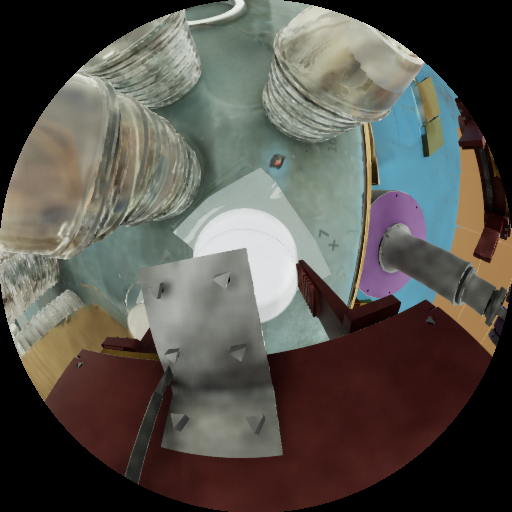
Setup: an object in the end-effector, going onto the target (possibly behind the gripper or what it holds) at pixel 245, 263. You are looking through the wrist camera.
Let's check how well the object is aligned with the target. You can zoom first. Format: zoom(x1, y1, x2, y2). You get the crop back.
zoom(110, 160, 320, 370)
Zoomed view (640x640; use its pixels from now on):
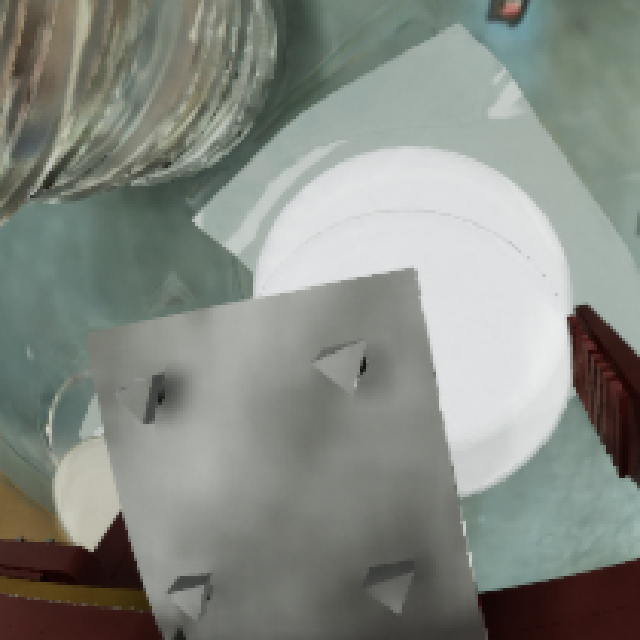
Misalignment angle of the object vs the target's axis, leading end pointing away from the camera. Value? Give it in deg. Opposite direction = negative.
-1.7
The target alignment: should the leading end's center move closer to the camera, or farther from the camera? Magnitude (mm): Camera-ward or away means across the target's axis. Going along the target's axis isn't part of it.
13.4 mm closer
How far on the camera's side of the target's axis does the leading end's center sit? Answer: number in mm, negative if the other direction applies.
-13.4
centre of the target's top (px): (412, 316)
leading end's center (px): (409, 375)
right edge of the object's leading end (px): (571, 379)
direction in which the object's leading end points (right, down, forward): [-0.05, -0.35, 0.93]
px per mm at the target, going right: 3.9
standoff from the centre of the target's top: 6.8 mm
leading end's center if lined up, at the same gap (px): (411, 326)
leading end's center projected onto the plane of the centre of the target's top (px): (409, 363)
